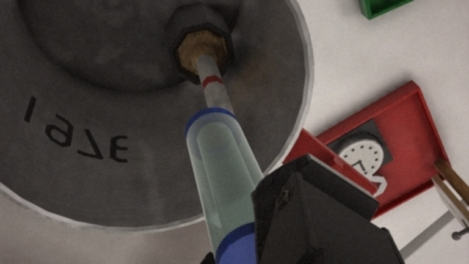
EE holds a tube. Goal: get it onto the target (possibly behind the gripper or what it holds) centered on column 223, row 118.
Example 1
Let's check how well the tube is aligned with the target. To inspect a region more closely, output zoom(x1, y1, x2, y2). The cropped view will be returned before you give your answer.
zoom(160, 70, 270, 180)
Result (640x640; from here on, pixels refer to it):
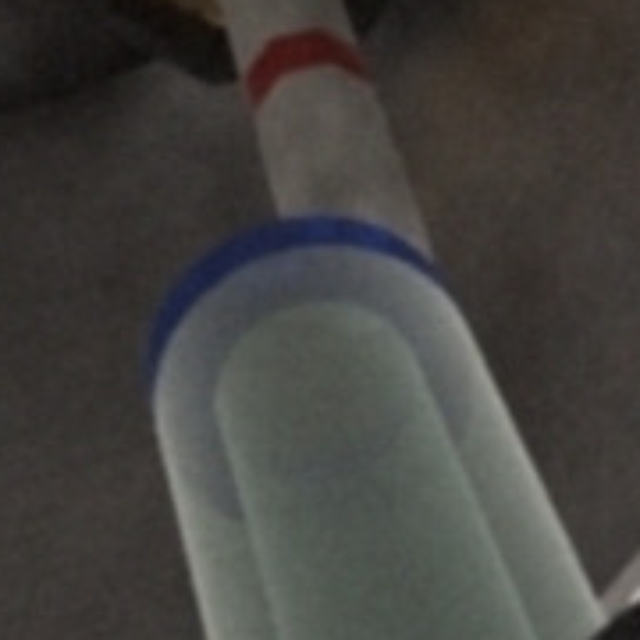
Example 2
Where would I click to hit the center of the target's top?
(368,280)
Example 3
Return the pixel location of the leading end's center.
(306,361)
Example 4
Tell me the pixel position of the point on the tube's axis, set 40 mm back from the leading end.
(392,606)
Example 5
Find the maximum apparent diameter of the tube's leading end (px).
323 px
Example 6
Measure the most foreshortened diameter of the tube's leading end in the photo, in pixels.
281 px
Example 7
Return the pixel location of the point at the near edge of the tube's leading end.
(262,222)
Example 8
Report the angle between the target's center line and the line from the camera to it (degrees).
33°
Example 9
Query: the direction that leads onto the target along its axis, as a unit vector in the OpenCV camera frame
[-0.19, -0.54, 0.82]
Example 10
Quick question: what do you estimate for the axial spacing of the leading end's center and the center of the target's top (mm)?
9.0 mm
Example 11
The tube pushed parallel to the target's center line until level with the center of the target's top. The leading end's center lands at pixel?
(291,306)
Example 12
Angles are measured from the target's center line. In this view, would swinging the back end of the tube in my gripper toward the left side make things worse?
No
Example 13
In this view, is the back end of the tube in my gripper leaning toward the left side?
No
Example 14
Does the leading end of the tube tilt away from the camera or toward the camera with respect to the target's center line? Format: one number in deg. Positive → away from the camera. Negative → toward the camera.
5
